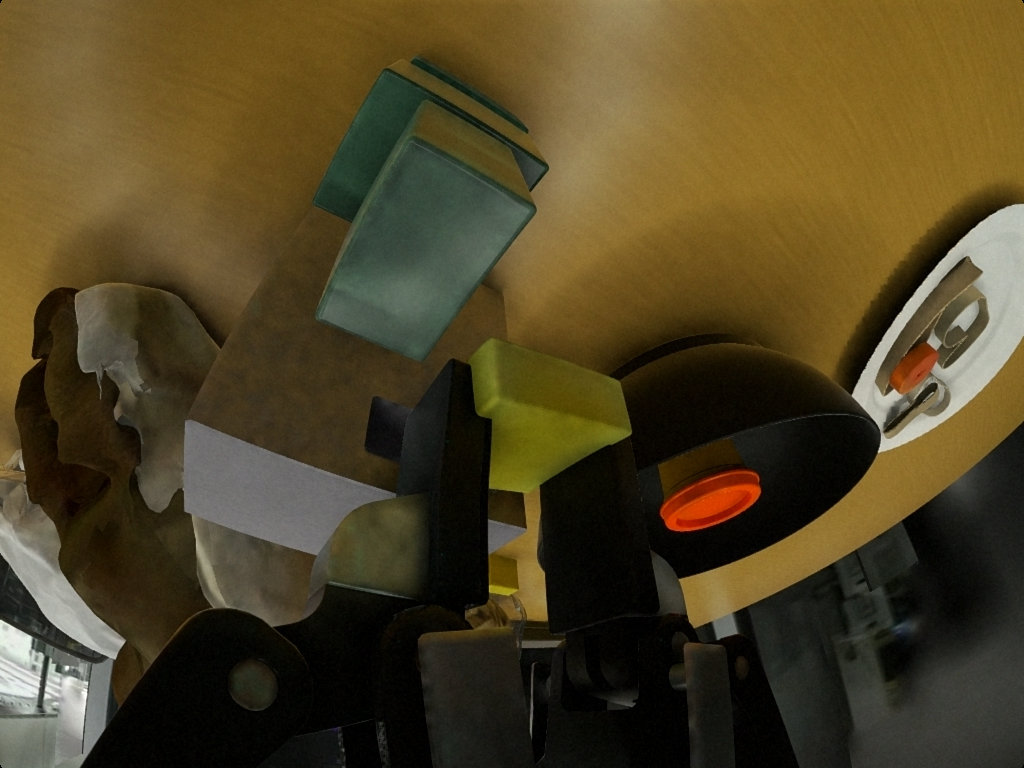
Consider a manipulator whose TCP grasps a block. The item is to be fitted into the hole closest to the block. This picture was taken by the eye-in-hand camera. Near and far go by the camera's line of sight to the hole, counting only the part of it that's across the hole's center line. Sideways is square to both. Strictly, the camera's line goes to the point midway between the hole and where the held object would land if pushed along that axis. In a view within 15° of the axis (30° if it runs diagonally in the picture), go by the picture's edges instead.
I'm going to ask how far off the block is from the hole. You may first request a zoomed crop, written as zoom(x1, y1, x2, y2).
zoom(280, 230, 650, 600)
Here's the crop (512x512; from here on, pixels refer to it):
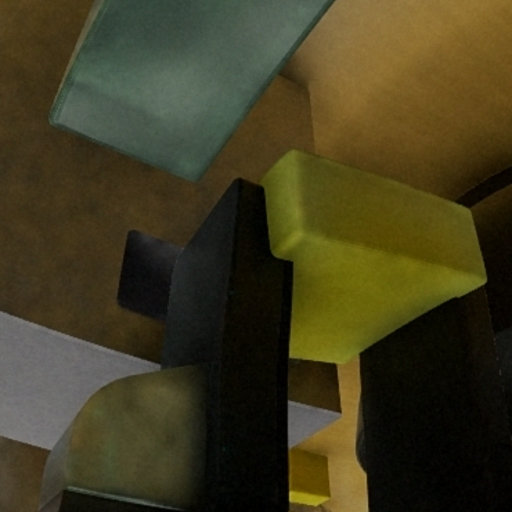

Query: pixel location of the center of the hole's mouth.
[215, 297]

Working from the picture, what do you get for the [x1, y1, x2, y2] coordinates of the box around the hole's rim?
[114, 225, 302, 365]

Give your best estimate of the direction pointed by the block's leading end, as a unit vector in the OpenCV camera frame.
[-0.54, 0.50, 0.67]

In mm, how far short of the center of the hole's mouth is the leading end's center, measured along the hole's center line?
4.8 mm

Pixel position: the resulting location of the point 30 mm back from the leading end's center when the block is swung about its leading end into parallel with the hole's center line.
[390, 205]

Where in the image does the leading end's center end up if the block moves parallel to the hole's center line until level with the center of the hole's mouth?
[248, 336]

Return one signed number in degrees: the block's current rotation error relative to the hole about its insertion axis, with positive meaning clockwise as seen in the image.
-7.2

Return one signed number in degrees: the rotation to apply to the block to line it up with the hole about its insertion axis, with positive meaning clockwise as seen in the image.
7.2

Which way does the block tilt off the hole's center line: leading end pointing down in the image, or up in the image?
up

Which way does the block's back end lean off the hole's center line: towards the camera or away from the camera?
towards

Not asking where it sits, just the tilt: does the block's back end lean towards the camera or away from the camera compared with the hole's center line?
towards

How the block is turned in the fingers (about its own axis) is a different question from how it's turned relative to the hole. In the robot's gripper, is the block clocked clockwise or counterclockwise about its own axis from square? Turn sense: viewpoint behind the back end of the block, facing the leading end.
counterclockwise
